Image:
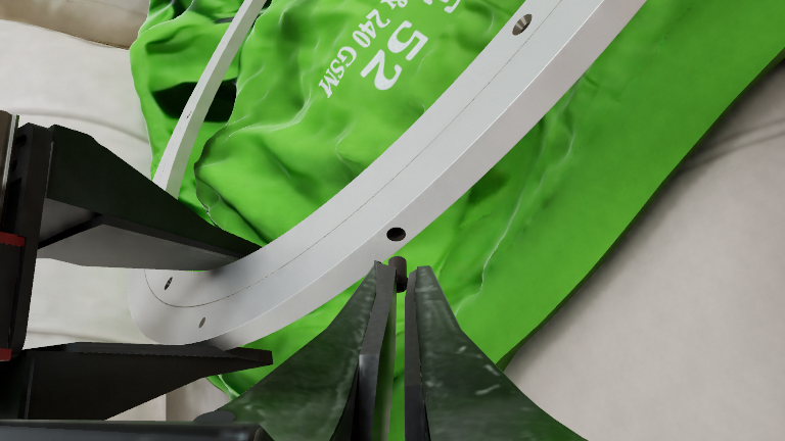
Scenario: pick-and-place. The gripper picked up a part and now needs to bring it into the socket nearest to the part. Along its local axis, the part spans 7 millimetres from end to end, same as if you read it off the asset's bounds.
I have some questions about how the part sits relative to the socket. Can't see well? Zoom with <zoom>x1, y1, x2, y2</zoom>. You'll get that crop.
<zoom>350, 190, 460, 300</zoom>
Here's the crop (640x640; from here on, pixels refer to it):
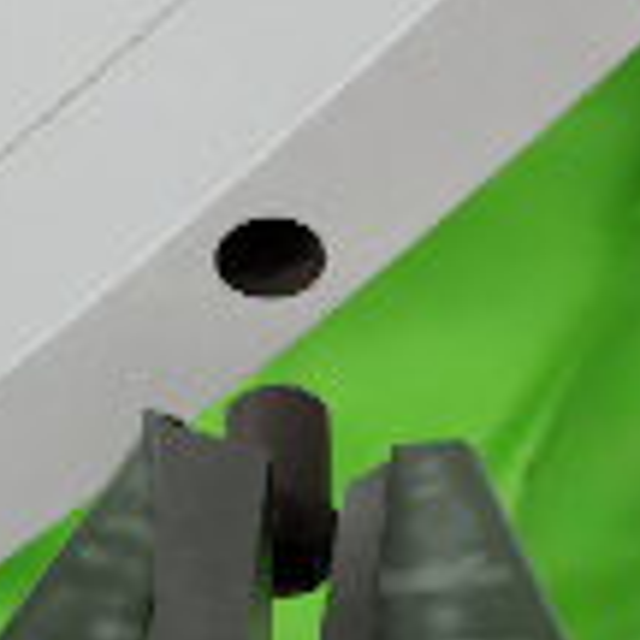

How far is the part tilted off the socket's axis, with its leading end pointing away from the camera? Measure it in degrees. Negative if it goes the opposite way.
-3
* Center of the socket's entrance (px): (270, 258)
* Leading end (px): (276, 421)
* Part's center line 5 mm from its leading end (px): (278, 521)
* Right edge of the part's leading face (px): (331, 419)
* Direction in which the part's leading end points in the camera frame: [-0.01, -0.70, 0.71]
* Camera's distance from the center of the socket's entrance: 16.4 cm
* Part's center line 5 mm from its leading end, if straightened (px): (279, 516)
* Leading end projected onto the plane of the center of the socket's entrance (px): (270, 269)
